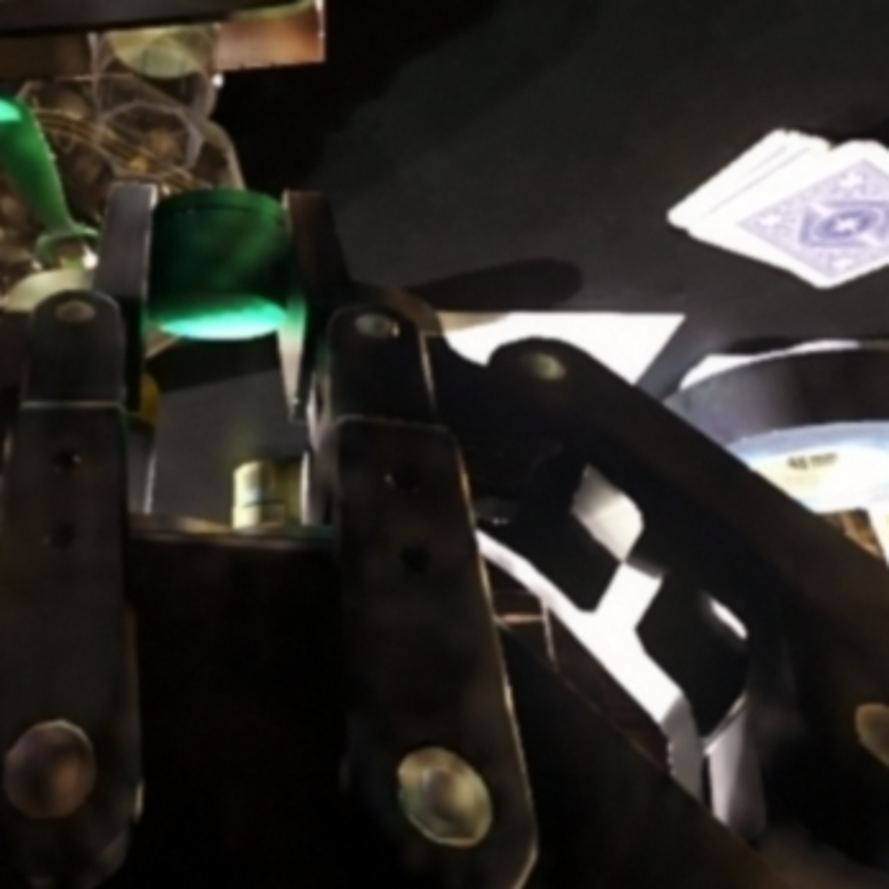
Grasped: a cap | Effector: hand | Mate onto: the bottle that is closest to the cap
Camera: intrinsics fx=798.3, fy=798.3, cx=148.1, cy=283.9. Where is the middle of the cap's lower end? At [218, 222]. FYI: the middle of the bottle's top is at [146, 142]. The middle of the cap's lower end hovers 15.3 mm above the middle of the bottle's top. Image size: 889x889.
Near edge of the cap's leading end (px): [226, 186]
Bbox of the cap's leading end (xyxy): [147, 186, 291, 252]
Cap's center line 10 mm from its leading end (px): [217, 274]
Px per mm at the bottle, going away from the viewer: 3.8
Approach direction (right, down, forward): [0.09, -0.83, 0.55]
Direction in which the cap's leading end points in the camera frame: [0.06, -0.92, 0.38]
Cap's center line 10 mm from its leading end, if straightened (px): [216, 269]
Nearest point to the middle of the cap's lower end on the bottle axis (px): [137, 206]
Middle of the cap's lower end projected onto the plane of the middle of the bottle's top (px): [222, 157]
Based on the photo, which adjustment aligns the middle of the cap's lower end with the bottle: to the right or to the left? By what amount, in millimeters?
14.2 mm left
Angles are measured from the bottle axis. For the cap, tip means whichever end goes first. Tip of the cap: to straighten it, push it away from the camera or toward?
Away
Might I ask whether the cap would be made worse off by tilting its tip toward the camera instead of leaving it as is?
Yes
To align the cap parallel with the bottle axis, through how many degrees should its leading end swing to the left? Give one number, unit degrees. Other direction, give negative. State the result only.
-2
